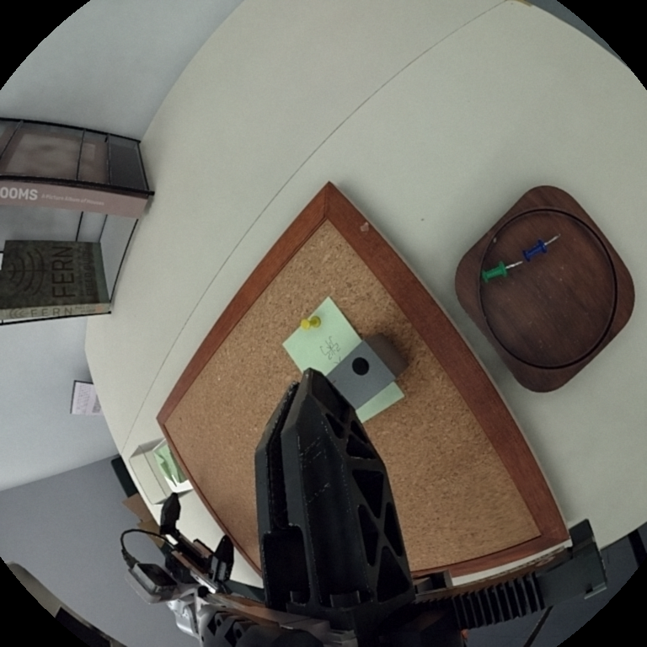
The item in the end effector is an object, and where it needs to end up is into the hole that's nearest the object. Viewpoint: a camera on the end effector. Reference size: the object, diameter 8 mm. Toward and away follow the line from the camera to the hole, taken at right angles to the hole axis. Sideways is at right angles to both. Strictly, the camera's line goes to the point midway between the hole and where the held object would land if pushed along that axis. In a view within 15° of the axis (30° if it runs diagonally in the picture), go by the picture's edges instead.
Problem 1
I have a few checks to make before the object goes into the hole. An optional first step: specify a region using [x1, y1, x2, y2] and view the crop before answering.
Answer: [290, 310, 390, 410]
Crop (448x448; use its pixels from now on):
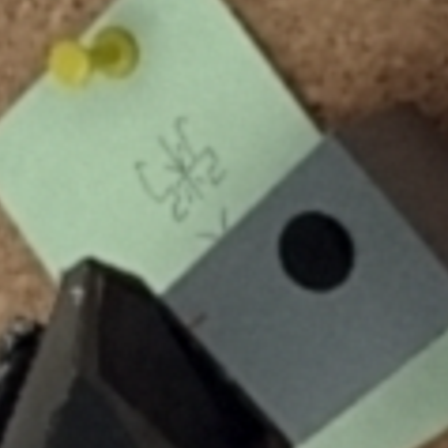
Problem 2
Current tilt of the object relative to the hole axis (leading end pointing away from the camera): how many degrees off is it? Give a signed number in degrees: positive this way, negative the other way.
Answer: -1
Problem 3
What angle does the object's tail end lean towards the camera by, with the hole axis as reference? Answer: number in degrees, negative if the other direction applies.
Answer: -1
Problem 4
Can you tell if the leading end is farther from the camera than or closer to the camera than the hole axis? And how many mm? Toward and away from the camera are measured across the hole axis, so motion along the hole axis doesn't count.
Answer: closer, 2.2 mm
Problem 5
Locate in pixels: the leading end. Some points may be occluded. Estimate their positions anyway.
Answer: [208, 314]
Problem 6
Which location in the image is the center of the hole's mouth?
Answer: [315, 252]
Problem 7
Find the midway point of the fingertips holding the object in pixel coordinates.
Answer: [64, 309]
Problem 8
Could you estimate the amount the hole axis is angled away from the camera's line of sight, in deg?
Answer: 28°
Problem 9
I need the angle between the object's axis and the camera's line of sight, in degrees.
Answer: 34°
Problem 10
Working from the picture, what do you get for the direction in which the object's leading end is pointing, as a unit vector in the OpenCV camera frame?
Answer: [0.52, -0.12, 0.84]
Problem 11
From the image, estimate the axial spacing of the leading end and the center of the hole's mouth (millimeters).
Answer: 28.6 mm
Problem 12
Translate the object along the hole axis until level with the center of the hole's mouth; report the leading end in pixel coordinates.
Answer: [331, 243]
